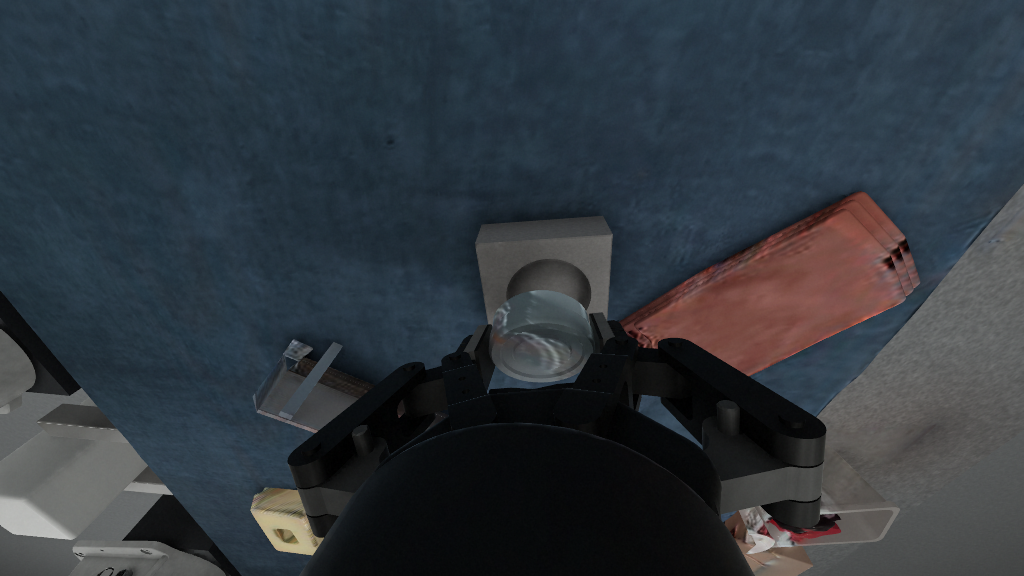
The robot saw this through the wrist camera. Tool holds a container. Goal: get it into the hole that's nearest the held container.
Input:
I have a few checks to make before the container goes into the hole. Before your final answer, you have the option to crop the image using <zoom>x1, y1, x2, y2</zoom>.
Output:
<zoom>440, 190, 620, 370</zoom>
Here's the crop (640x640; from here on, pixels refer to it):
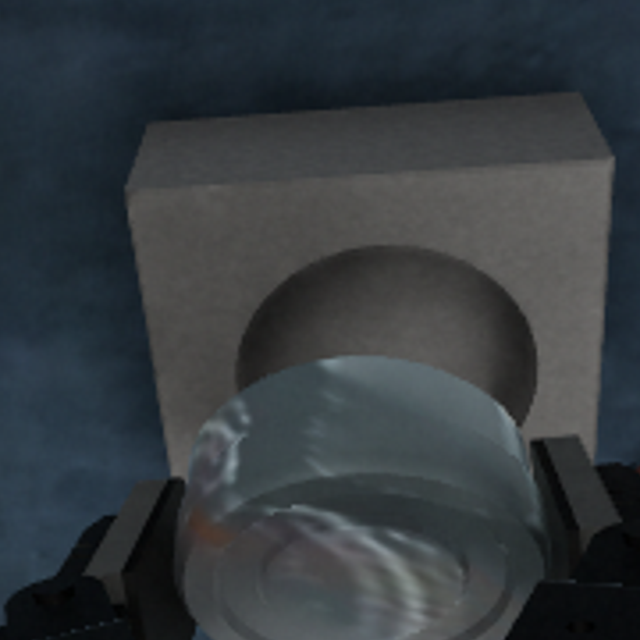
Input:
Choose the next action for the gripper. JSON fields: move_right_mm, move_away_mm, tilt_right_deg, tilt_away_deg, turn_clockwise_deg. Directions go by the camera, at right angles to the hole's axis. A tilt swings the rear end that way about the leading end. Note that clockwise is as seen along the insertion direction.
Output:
{"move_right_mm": 5.7, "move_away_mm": 6.2, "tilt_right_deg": -1, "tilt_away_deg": -12, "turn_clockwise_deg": 0}
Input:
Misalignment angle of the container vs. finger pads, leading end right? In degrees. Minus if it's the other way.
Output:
0
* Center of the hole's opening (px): (385, 379)
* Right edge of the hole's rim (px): (538, 371)
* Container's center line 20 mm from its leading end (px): (361, 577)
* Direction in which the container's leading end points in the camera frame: [0.02, -0.69, 0.72]
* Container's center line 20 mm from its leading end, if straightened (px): (359, 556)
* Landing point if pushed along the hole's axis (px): (351, 352)
